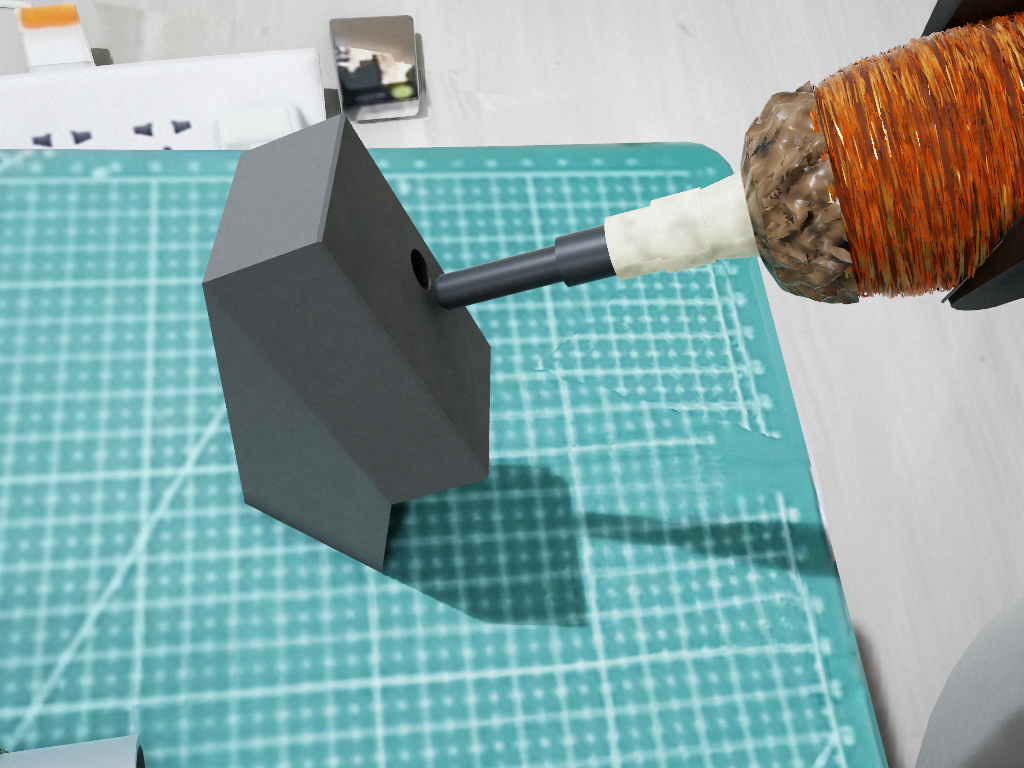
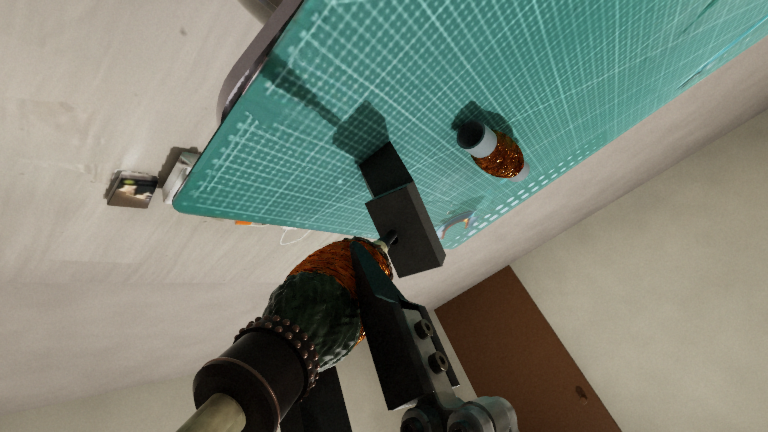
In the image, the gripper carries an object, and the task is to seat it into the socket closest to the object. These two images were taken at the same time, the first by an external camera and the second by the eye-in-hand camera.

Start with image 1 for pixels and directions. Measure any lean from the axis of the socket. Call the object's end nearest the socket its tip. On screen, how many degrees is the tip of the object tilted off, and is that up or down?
3.6°, up

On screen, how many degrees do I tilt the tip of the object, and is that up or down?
3.6°, down

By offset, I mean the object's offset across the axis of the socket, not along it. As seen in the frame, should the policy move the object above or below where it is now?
Above

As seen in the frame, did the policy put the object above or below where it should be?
Below

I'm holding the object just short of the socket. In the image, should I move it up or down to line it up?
up
